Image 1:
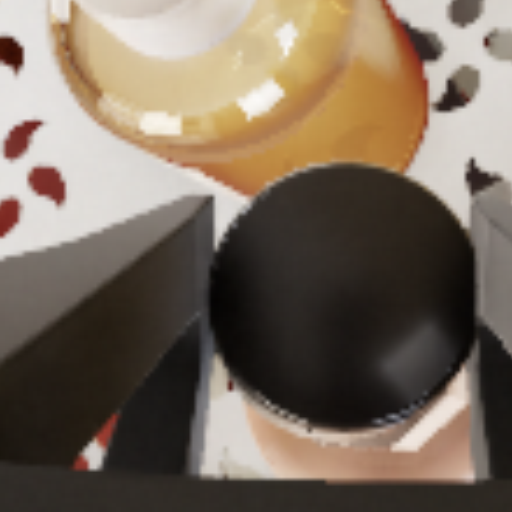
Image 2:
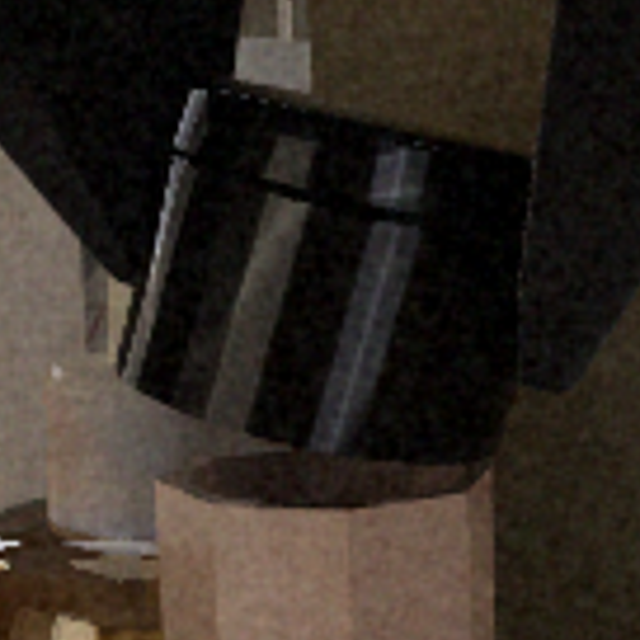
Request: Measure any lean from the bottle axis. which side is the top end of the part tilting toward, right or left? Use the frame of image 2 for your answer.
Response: right
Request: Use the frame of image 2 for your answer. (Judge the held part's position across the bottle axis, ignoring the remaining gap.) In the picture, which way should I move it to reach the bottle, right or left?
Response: right
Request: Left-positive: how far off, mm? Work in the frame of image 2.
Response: 1 mm
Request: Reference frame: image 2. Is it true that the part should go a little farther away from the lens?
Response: No
